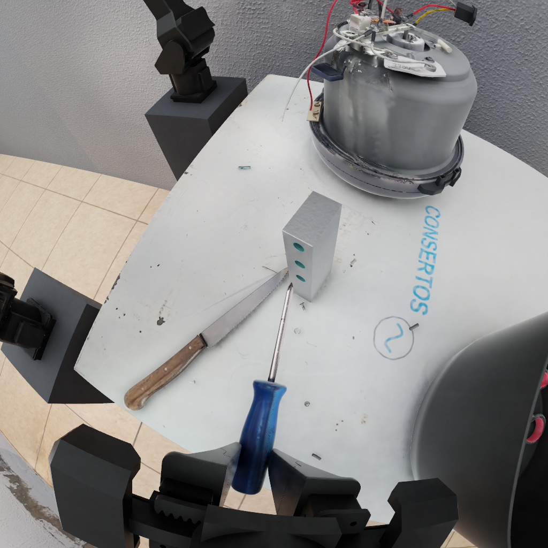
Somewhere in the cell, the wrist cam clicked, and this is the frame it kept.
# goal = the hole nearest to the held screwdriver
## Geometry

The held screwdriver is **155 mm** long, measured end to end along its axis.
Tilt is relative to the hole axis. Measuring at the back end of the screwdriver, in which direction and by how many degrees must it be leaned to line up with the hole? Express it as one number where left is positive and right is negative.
+22.9°
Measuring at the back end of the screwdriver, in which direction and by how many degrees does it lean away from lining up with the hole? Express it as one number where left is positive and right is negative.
-22.9°
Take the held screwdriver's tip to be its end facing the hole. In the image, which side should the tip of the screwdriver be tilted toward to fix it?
Right
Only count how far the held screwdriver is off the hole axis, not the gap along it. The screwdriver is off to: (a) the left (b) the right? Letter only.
b
